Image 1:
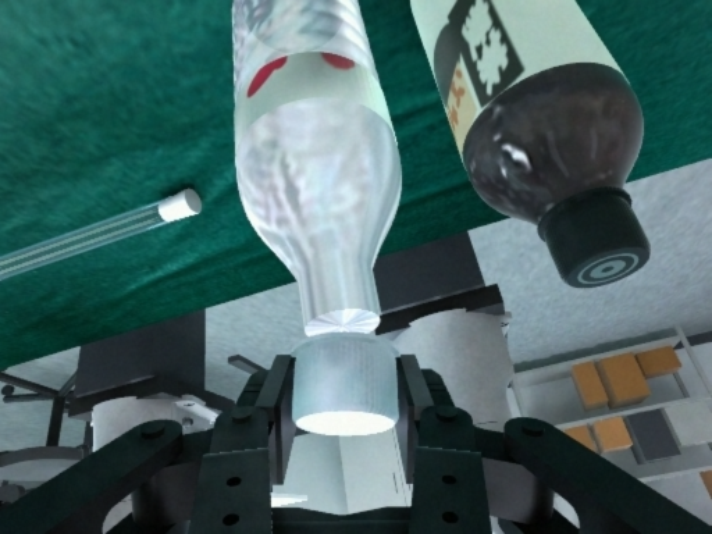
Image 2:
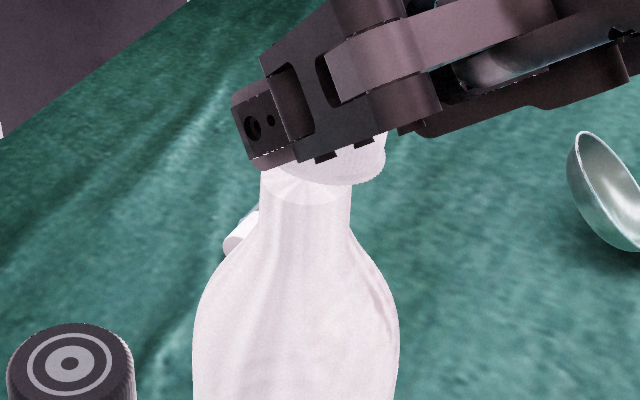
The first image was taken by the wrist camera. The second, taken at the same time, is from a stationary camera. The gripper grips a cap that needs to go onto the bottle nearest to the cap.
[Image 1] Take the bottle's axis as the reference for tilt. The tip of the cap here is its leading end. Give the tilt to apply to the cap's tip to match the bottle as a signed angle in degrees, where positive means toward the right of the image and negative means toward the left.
-9°
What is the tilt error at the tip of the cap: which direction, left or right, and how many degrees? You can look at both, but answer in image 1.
Right, 9°
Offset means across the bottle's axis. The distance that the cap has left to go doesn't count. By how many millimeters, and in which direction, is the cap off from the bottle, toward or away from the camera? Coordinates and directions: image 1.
5.3 mm toward the camera
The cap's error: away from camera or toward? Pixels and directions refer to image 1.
Toward the camera.
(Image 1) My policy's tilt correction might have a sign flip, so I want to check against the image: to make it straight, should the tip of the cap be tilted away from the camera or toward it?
The tip should be tilted toward the camera.
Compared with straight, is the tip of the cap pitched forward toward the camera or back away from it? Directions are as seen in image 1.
The tip is pitched back away from the camera.
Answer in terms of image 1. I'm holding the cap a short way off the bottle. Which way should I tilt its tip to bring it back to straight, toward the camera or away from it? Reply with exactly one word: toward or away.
toward
